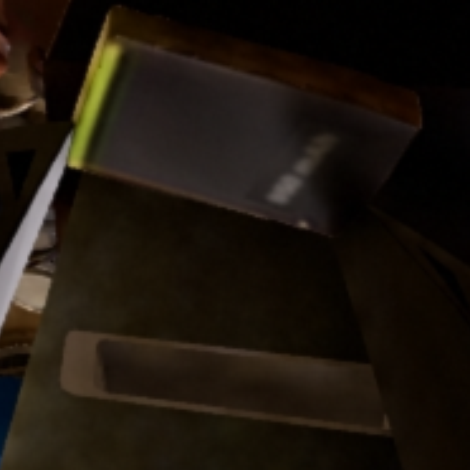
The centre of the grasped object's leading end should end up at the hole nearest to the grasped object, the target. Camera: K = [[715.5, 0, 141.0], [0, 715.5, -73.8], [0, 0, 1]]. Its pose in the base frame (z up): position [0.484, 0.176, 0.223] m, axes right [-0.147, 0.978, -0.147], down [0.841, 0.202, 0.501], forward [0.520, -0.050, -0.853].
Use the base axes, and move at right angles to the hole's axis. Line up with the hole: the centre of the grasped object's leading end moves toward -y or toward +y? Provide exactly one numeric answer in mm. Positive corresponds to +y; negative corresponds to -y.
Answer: 7.3
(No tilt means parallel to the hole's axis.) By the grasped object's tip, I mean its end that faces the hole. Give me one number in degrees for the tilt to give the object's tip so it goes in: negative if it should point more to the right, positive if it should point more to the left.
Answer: -15.1°
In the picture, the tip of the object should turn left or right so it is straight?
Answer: right
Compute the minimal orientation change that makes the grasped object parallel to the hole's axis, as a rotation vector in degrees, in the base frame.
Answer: [1, -3, 15]
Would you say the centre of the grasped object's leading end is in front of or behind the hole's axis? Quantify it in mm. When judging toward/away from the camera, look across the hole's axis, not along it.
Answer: behind, 15.8 mm
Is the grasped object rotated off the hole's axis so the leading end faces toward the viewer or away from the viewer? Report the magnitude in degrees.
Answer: away, 3.8 deg
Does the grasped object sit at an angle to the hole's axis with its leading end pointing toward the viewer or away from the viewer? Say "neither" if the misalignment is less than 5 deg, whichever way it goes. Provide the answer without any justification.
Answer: neither
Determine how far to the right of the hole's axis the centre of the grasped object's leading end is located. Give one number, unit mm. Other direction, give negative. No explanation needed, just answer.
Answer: -6.5
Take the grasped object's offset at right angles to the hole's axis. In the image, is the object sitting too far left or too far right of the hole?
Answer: Left
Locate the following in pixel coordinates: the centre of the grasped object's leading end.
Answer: x=205, y=193
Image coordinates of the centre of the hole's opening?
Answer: x=241, y=381
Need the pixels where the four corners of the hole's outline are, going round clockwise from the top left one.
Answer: x=98, y=338, x=396, y=373, x=405, y=431, x=87, y=390
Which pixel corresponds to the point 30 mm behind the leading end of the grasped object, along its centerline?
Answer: x=246, y=90
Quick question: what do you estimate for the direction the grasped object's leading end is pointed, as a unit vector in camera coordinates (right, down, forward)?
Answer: [-0.19, 0.81, 0.56]
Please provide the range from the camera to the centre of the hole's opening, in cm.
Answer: 17.3 cm
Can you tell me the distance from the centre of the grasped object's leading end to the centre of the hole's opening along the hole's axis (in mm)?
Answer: 36.7 mm
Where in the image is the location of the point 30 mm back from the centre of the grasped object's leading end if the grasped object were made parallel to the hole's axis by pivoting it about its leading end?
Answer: x=201, y=78
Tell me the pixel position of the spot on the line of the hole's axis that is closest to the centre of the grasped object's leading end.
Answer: x=241, y=268
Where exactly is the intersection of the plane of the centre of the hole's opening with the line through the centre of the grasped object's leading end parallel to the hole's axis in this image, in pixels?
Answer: x=209, y=305
